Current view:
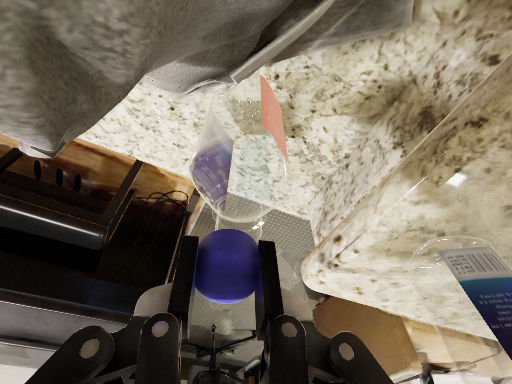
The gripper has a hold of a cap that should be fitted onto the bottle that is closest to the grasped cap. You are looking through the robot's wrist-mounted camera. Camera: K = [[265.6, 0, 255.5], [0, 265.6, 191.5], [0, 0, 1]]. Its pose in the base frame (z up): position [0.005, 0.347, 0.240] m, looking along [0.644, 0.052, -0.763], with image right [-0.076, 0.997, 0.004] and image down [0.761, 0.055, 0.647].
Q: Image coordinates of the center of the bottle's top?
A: (238, 232)
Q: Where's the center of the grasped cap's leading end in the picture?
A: (228, 253)
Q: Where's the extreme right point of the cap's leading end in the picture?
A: (259, 255)
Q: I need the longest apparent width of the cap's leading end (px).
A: 62 px
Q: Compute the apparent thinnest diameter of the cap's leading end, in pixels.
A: 48 px
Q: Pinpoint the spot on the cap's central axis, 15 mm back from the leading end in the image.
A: (227, 275)
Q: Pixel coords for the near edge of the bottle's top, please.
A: (239, 215)
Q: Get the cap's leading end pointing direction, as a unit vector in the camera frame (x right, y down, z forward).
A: [-0.05, -0.45, 0.89]
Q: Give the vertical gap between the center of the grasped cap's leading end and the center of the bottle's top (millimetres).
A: 12.4 mm
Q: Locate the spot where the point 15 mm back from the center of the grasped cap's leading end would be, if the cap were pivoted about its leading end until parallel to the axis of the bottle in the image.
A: (226, 280)
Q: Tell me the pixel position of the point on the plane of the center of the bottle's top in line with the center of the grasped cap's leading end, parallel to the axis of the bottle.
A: (230, 235)
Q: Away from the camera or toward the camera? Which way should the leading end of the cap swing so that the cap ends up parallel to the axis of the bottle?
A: toward
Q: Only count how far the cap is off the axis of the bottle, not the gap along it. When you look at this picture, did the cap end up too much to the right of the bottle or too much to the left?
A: left
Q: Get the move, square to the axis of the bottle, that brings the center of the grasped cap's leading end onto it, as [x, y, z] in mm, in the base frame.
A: [-2.3, 4.4, 0.0]
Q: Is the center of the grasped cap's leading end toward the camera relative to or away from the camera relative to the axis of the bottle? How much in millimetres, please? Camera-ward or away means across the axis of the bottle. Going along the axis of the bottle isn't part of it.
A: away, 2.4 mm
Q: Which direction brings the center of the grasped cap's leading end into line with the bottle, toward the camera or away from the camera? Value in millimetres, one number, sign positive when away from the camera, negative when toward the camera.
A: -2.4
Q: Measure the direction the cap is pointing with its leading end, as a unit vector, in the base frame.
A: [0.24, -0.03, -0.97]
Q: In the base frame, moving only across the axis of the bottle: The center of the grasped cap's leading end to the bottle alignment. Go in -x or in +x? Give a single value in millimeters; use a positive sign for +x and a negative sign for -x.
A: -2.3
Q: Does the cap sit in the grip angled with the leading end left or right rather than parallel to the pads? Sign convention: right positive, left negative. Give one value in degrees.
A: +2
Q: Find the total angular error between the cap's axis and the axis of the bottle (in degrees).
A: 14 degrees
